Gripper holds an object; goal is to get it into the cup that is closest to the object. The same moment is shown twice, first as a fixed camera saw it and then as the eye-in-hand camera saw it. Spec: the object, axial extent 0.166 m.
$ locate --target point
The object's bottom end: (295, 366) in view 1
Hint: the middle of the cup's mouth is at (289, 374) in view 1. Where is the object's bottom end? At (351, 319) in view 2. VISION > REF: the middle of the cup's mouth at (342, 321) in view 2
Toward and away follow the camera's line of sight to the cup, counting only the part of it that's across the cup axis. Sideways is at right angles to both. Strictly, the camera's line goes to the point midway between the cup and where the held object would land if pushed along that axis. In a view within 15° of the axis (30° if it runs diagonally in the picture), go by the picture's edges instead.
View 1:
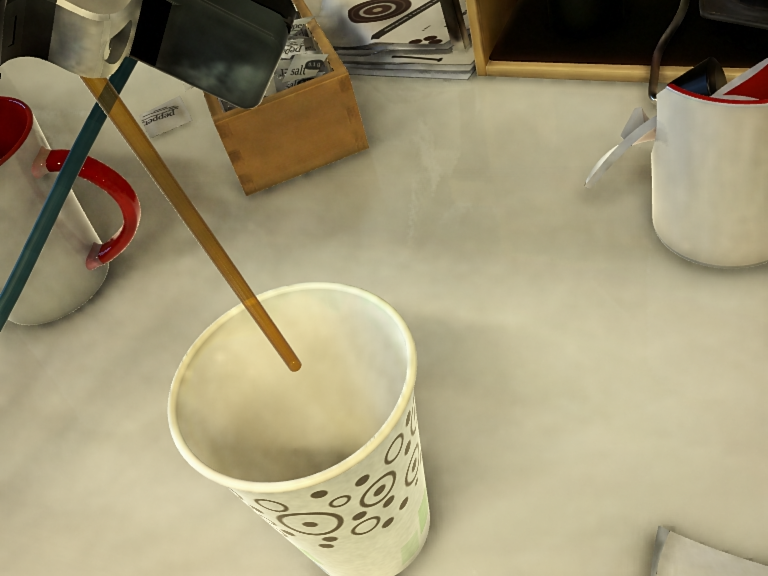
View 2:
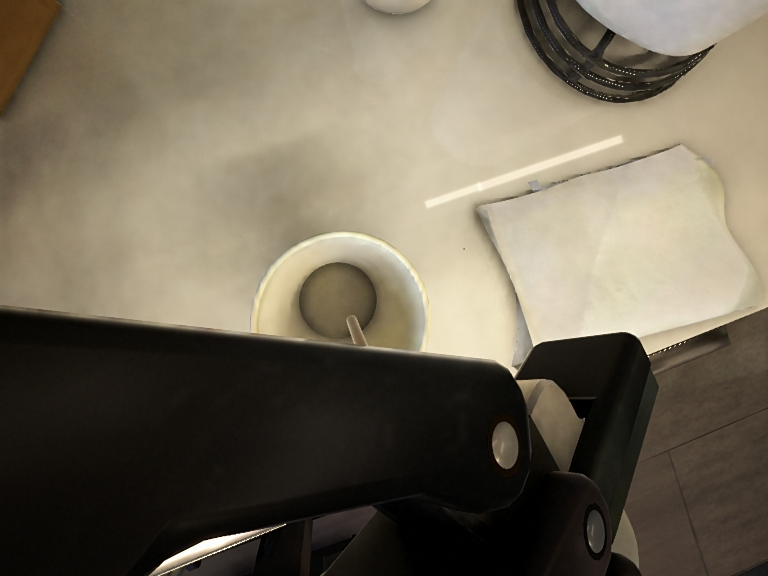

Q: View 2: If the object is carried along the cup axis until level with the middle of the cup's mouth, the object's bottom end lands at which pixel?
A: (350, 317)

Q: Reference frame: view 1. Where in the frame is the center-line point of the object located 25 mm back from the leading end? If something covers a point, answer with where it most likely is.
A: (268, 328)

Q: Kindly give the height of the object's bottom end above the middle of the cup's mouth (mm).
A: 6

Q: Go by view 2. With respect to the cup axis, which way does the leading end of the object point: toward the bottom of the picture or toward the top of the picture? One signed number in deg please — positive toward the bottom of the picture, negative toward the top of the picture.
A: -7

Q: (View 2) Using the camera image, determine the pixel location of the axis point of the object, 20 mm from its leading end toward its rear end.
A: (355, 330)

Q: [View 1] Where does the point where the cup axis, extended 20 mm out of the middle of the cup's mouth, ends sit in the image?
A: (272, 339)

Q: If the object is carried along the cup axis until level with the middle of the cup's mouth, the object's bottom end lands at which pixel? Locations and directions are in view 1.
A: (300, 376)

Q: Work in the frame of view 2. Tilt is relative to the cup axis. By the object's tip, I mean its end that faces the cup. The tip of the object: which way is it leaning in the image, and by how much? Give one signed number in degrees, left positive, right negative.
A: 2°

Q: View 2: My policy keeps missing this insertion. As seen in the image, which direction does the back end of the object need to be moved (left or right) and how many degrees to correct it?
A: Left, 2 degrees

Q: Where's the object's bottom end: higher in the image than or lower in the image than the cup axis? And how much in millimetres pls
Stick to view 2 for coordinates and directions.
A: 2 mm higher

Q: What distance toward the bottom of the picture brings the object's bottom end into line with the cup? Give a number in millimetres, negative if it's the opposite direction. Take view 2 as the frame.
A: 2

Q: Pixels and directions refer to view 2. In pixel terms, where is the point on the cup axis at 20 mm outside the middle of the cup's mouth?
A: (343, 326)

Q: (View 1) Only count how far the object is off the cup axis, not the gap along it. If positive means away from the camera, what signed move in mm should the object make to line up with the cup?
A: +3 mm

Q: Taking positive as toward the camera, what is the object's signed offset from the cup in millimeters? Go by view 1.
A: +3 mm
